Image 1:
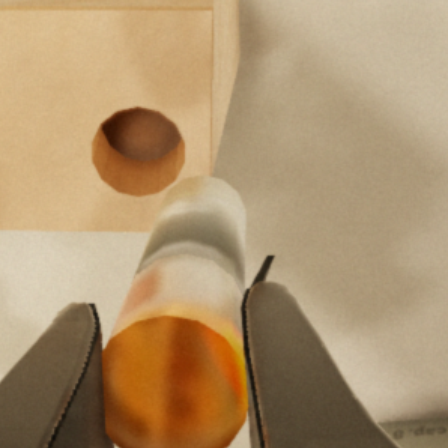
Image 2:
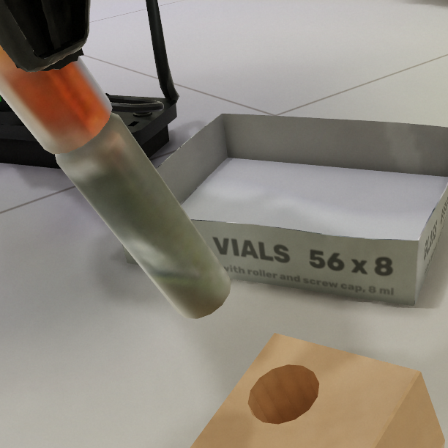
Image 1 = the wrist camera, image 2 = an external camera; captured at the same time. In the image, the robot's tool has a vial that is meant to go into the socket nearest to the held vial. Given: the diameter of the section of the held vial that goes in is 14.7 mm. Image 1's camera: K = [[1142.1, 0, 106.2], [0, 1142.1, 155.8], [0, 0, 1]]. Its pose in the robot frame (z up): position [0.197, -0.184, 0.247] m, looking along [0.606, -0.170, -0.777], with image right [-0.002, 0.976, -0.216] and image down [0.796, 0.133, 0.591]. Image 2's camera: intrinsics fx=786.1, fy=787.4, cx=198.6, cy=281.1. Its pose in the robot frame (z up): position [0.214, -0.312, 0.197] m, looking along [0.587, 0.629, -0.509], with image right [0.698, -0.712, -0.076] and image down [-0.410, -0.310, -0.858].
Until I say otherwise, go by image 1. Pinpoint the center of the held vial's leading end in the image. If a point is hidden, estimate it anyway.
(202, 216)
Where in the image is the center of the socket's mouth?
(138, 152)
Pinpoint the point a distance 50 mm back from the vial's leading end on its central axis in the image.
(186, 304)
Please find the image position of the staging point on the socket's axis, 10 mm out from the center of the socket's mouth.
(135, 169)
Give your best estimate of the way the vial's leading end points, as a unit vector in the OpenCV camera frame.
[0.12, -0.17, 0.98]
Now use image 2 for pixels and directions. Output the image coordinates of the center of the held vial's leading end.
(204, 295)
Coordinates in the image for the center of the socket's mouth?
(283, 393)
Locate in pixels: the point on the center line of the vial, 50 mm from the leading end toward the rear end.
(88, 140)
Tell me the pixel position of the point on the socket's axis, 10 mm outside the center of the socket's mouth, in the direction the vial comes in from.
(269, 366)
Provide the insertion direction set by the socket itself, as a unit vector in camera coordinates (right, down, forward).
[0.39, 0.71, 0.59]
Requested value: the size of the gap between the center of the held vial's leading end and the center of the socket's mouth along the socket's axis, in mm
29.0 mm
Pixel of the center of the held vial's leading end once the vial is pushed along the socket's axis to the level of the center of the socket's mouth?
(248, 375)
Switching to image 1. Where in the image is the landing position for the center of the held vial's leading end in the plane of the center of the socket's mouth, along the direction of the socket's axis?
(202, 162)
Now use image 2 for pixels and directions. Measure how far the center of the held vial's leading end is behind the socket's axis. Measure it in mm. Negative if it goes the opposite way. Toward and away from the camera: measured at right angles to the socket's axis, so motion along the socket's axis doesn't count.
11.1
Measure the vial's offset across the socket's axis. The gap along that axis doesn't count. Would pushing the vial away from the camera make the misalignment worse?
Yes
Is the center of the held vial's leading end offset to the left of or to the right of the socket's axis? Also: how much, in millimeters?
left, 5.3 mm
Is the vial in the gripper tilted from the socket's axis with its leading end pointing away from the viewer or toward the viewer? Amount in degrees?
away, 7°
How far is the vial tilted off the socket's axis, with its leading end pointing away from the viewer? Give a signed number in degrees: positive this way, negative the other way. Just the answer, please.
7
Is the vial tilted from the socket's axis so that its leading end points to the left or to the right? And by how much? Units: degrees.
right, 5°
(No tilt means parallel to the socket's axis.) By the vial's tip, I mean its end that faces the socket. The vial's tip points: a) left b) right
b
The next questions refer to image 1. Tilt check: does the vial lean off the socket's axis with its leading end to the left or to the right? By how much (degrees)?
right, 3°
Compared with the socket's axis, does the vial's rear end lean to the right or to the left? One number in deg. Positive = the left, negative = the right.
3
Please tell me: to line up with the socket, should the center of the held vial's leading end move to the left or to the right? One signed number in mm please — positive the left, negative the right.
12.3
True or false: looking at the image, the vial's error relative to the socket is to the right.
True
